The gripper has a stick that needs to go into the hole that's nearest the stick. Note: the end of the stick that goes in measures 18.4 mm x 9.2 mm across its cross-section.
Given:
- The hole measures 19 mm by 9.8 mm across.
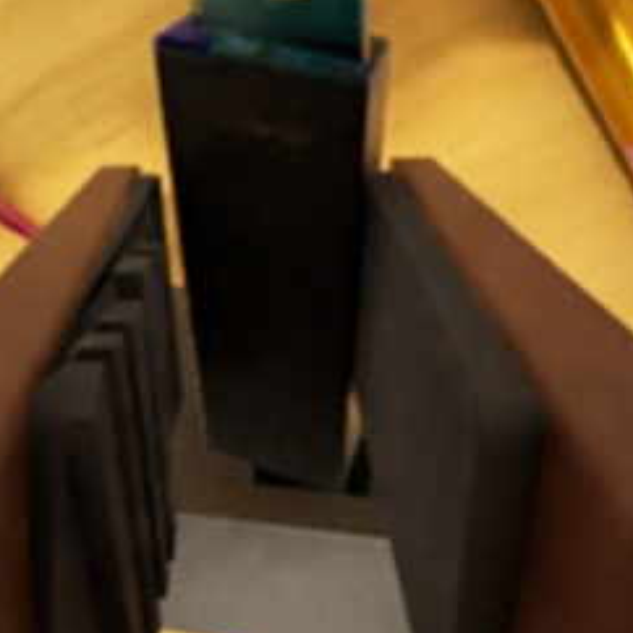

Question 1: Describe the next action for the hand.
Turn the stick 13.0° counterclockwise, as seen from its tail end. Shift the stick 3.8 mm right and 6.4 mm farther from the camera. Then guide it straight in.
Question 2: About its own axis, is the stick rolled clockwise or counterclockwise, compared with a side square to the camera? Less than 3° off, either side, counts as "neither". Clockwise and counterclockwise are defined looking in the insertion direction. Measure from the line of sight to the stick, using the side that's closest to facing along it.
Clockwise
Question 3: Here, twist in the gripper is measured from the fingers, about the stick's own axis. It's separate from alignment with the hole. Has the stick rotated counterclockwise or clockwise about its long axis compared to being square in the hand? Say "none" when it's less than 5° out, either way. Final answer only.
Clockwise
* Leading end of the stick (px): (281, 443)
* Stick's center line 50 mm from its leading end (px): (281, 81)
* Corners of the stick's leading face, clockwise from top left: (230, 397), (358, 435), (341, 497), (203, 451)
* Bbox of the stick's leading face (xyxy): [203, 397, 358, 497]
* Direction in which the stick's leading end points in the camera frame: [0.05, 0.83, 0.55]
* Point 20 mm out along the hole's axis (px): (311, 365)
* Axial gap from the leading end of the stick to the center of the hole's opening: 12.2 mm
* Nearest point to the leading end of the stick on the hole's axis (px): (310, 404)
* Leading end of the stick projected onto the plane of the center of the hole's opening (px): (282, 498)
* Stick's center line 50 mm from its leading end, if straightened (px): (276, 80)
